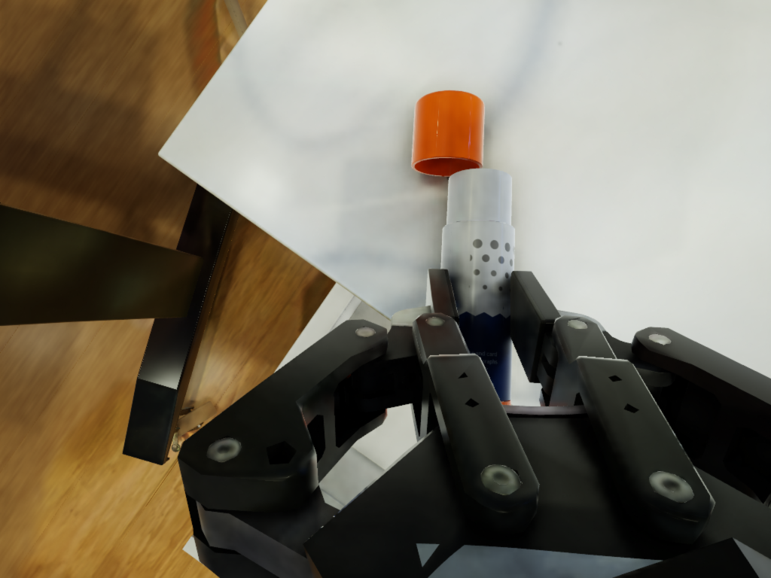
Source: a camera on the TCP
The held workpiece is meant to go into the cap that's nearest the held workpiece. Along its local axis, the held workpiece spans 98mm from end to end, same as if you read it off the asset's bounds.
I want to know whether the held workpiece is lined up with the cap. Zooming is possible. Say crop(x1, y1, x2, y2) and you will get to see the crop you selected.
crop(350, 120, 620, 390)
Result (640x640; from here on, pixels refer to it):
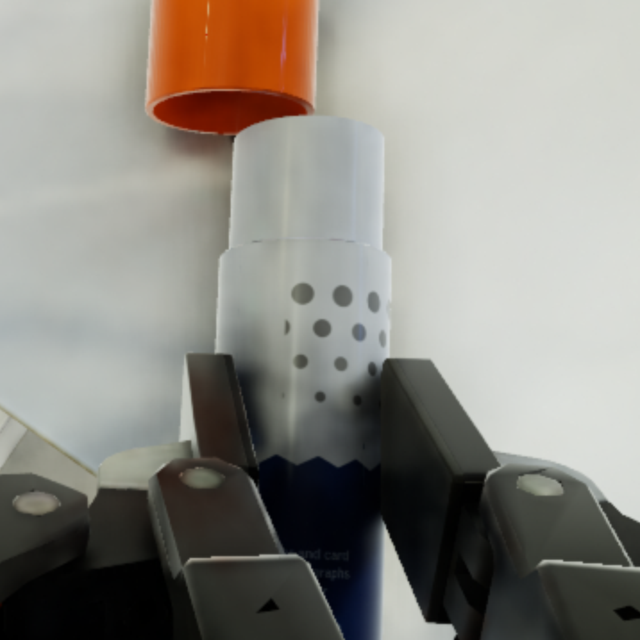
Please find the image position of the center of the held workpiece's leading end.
(308, 143)
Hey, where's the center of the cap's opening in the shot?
(229, 113)
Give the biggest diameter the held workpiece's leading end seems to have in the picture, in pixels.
150
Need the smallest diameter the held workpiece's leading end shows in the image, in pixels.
52
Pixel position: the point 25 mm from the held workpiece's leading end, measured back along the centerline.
(303, 296)
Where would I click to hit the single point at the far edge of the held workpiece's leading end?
(304, 167)
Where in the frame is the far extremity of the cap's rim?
(230, 133)
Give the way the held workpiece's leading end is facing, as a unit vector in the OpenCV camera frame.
[0.06, -0.99, 0.13]
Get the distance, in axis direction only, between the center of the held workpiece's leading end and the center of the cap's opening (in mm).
5
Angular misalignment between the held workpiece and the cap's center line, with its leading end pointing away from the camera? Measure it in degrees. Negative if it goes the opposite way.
6
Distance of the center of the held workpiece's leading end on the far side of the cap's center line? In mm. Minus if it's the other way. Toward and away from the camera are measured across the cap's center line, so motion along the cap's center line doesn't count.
0
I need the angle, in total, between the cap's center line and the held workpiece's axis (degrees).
6
